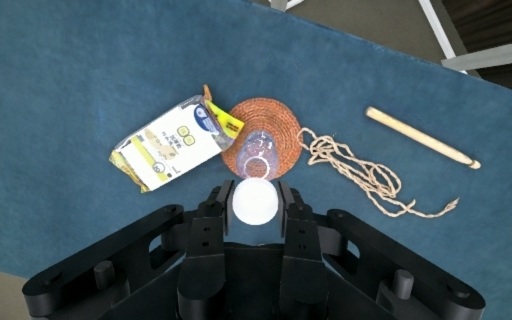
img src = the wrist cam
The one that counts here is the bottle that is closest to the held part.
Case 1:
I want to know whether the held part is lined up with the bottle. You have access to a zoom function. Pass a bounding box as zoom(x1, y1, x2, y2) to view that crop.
zoom(200, 110, 320, 230)
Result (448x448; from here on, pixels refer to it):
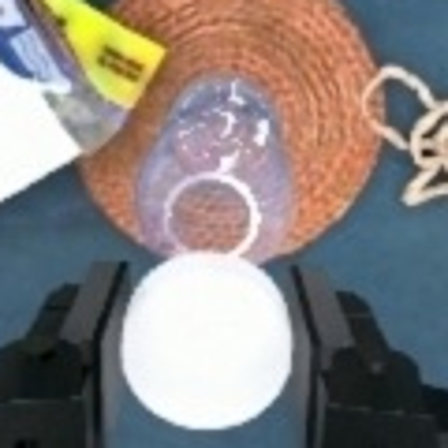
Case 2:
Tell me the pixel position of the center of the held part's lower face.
(207, 329)
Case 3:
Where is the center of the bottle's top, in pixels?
(210, 219)
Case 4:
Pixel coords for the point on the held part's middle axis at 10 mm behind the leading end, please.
(206, 352)
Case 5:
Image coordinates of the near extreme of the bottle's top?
(216, 171)
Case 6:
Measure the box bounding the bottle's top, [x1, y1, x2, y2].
[162, 171, 260, 265]
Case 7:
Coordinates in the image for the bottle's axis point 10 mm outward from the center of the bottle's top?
(209, 228)
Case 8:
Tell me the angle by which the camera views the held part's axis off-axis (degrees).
25°
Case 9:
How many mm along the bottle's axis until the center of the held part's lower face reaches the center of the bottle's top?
Unclear at this size: probably 95 to 122 mm. A closer look would help.
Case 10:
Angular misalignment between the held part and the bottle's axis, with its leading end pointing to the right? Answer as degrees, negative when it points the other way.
-2
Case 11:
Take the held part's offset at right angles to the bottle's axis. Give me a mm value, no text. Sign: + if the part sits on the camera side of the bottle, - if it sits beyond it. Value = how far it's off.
10.1
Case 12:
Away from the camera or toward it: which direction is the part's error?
Toward the camera.
